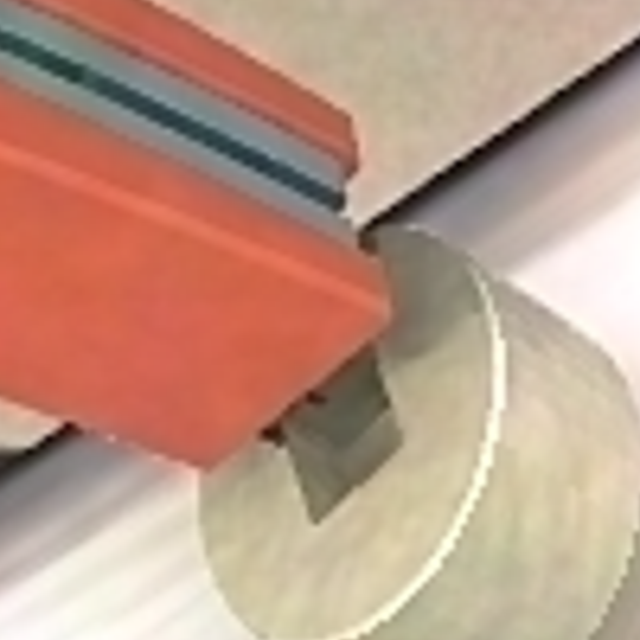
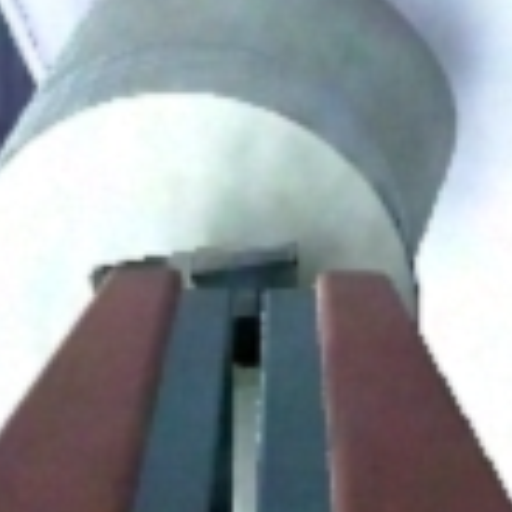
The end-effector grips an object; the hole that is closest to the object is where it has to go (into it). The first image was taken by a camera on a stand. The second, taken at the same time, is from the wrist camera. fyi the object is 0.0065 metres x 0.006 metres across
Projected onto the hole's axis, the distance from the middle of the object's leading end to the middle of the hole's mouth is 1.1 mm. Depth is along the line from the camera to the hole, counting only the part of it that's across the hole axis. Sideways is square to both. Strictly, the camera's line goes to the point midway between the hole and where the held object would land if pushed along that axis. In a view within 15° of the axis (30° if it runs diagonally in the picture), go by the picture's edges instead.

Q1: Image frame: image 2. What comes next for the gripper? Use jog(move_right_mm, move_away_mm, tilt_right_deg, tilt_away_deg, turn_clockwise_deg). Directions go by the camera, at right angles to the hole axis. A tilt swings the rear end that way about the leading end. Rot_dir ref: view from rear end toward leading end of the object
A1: jog(-4.1, 3.3, 0, 2, -1)
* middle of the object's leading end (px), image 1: (294, 391)
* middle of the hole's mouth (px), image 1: (339, 430)
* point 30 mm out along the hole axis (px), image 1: (5, 249)
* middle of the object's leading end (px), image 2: (251, 289)
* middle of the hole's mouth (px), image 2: (182, 326)
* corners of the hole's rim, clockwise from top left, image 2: (87, 268), (246, 240), (275, 382), (120, 409)
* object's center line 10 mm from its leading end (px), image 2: (248, 338)
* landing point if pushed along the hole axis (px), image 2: (251, 284)
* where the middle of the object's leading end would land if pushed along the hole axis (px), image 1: (304, 397)
